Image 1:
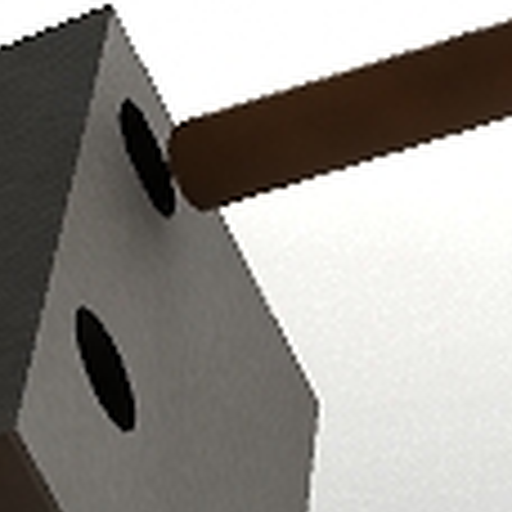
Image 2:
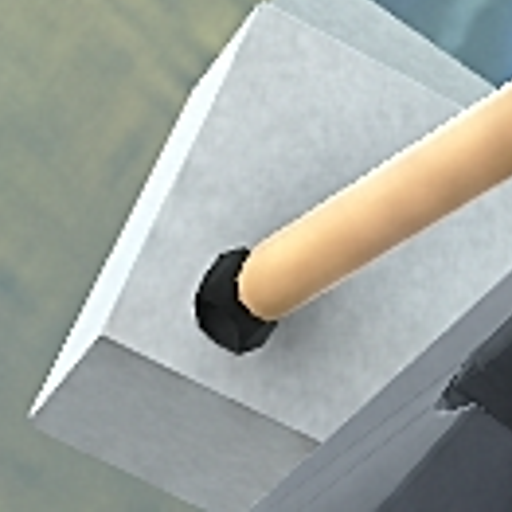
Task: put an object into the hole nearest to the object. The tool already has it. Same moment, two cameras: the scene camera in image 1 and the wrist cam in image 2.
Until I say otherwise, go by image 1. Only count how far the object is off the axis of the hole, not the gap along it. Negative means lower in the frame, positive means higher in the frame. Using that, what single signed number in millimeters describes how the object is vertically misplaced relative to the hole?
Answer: -2 mm

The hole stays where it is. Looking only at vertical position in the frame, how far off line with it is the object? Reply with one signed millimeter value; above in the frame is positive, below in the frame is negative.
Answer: -2 mm

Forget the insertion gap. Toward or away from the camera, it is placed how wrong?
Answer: Too much toward the camera

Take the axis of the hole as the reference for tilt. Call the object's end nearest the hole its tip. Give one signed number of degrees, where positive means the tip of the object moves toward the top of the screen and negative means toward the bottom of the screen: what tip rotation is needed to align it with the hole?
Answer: -4

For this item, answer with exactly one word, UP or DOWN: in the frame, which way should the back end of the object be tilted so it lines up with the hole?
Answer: UP

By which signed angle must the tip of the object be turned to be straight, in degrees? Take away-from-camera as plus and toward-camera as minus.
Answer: -9°

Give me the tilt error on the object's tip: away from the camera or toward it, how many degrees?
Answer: Away from the camera, 9°
